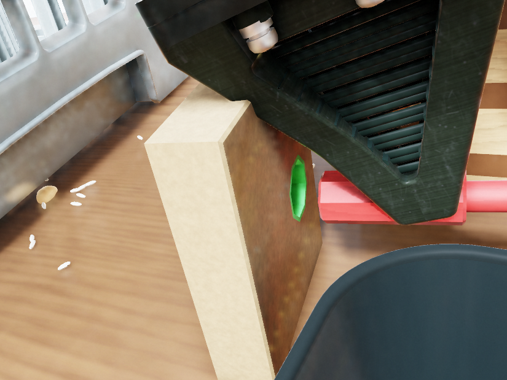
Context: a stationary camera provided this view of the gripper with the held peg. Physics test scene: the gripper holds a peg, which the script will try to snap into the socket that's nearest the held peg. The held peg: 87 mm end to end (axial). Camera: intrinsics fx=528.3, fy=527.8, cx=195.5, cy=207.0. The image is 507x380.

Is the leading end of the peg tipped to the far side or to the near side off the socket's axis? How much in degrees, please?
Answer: 0°

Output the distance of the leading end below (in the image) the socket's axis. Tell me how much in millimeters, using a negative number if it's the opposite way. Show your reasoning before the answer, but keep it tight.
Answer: Leading end at [323, 197], socket at [298, 188]
Gap along the axis ≈ 7.2 mm
Pushed straight in, it lands at [298, 196]
Its miss has a component of 8.4 px toward the bottom of the picture
Scale that way ≈ 3.45 px/mm
Offset = 8.4 / 3.45 = 2.4 mm
Final answer: +2.4

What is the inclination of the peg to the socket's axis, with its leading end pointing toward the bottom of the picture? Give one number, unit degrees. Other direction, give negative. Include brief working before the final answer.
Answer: Leading end at [323, 197]
30 mm back along its center line: [439, 196]
If it were straight, that would be at [439, 199]
The difference has a component of 3.0 px toward the top of the picture
At about 3.86 px/mm, that's 3.0 / 3.86 = 0.8 mm
Its rear end leans asin(0.8 / 30) = 2° that way, so its leading end points toward the bottom of the picture
Final answer: +2
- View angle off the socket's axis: 75°
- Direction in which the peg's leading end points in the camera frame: [-0.90, 0.00, 0.43]
